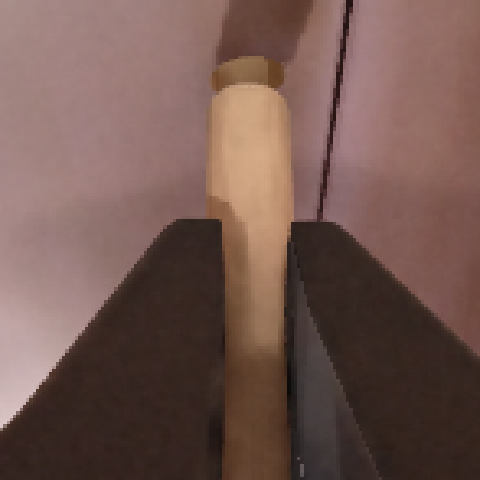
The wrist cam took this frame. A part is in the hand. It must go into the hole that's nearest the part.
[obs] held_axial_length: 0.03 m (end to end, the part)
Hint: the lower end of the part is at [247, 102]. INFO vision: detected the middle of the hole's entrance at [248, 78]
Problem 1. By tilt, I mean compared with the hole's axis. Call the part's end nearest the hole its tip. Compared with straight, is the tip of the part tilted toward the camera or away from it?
The tip is tilted 4° away from the camera.
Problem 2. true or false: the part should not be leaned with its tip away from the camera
true
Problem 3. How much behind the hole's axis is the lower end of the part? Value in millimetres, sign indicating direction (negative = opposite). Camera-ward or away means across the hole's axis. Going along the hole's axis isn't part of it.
-0.6
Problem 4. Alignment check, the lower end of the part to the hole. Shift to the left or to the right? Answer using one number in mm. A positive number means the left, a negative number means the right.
-0.2
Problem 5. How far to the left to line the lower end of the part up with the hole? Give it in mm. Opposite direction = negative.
-0.2
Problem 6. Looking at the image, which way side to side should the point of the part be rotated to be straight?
Left
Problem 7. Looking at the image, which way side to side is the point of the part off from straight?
Right
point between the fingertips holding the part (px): [251, 306]
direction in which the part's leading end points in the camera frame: [0.02, -0.75, 0.66]
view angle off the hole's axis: 57°
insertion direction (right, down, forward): [-0.08, -0.78, 0.62]
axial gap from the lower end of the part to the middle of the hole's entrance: 2.4 mm
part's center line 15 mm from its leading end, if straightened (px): [275, 303]
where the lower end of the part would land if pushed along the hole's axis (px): [244, 73]
